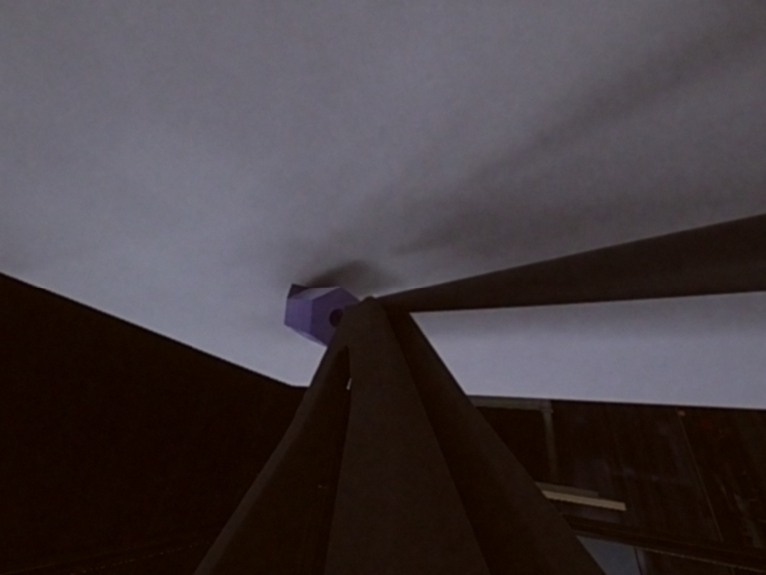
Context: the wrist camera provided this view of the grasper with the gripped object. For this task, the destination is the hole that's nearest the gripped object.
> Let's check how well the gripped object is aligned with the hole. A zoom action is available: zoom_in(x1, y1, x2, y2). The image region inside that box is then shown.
zoom_in(270, 260, 370, 360)
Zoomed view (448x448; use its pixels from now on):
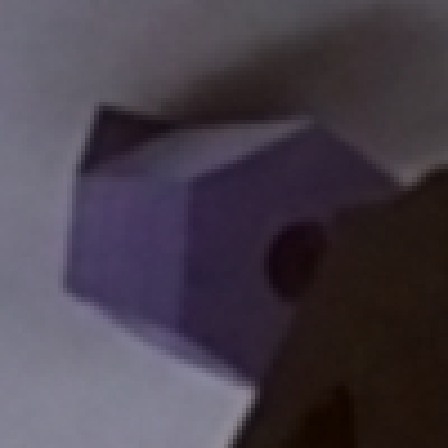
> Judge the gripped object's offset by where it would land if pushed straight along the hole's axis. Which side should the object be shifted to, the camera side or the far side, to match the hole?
The far side, 4.3 mm.
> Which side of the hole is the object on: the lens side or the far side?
the lens side
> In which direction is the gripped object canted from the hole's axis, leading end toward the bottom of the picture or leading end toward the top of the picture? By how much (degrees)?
Hard to tell from this view: somewhere between 9° up and 39° down. A closer look or another angle would help.
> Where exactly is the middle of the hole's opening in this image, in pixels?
[307, 263]
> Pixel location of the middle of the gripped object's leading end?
[343, 226]
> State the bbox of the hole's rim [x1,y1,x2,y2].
[264, 219, 349, 308]
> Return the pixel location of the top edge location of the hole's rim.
[314, 219]
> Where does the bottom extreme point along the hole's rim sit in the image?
[300, 308]
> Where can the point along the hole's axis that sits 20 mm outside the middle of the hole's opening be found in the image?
[401, 280]
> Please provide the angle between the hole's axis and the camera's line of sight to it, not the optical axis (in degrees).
22
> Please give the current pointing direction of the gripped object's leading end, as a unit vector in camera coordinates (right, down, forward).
[-0.50, 0.12, 0.86]
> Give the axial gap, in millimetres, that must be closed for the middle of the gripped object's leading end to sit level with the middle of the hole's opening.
16.9 mm
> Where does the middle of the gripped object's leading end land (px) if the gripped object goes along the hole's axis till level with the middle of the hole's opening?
[269, 218]
